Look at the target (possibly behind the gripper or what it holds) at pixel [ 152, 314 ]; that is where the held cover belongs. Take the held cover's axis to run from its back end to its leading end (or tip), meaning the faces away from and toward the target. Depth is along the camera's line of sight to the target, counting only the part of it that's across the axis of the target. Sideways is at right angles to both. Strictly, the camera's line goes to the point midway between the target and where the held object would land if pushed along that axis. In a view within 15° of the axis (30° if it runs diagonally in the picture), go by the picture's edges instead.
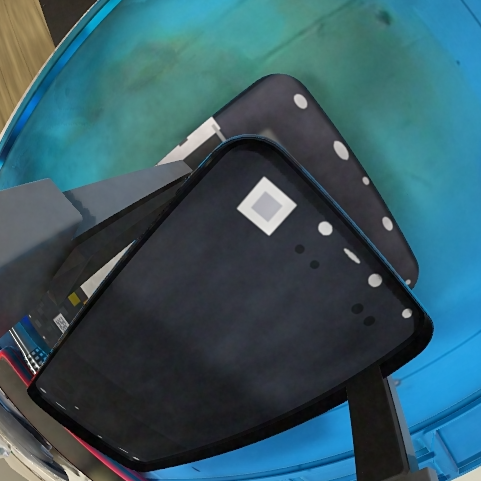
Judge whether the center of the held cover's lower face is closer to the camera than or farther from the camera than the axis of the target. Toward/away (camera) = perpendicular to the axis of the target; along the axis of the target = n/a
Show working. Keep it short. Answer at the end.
Leading end at (164,382), target at (152,314)
Gap along the axis ≈ 9.4 mm
Pushed straight on, it lands at (174,366)
Its miss has a component of 27.9 px farther from the camera
Scale that way ≈ 1.79 px/mm
Offset = 27.9 / 1.79 = 15.6 mm
=> Farther
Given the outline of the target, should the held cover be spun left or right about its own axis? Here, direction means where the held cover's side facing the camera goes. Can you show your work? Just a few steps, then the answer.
Across its leading end, its midline runs from (86,318) to (237,428)
Matched to the target, that would run from (92,312) to (227,431)
So it's rolled about 8° left
=> Right
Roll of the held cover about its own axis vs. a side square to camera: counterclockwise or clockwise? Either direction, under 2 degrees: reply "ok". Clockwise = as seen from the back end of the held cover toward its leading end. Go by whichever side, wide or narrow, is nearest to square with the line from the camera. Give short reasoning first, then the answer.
Across its leading end, its midline runs from (86,318) to (237,428)
Square to the camera, that would run from (78,337) to (255,415)
So it's rolled about 21° clockwise
=> Clockwise
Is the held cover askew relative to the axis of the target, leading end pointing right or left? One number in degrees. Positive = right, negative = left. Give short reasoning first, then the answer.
Leading end at (164,382)
10 mm back along its center line: (155,403)
If it were straight, that would be at (152,401)
The difference has a component of 3.5 px right
At about 3.03 px/mm, that's 3.5 / 3.03 = 1.2 mm
Its back end leans asin(1.2 / 10) = 7° that way, so its leading end points left
=> -7
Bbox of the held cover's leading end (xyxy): [36, 131, 422, 459]
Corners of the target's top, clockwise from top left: (20,308), (283,58), (429,283), (109,415)
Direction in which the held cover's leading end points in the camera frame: [0.09, -0.28, 0.96]
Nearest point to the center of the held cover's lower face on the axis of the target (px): (139,329)
